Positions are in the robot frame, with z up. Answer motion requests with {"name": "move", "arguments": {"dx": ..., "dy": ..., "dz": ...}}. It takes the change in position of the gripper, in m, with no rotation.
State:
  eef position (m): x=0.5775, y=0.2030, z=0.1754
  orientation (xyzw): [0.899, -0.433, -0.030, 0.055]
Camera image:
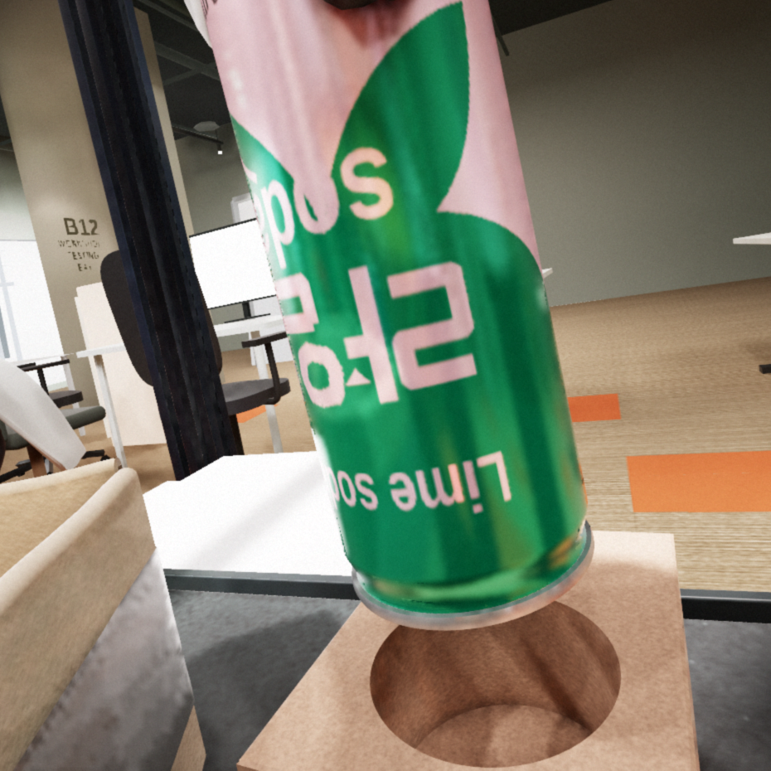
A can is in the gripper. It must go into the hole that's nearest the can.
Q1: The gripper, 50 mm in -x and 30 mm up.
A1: {"name": "move", "arguments": {"dx": -0.0500, "dy": 0.0000, "dz": 0.0300}}

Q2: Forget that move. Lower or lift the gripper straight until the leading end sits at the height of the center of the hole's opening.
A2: {"name": "move", "arguments": {"dx": 0.0000, "dy": 0.0000, "dz": -0.0254}}

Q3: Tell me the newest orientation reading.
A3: [0.899, -0.433, -0.030, 0.055]
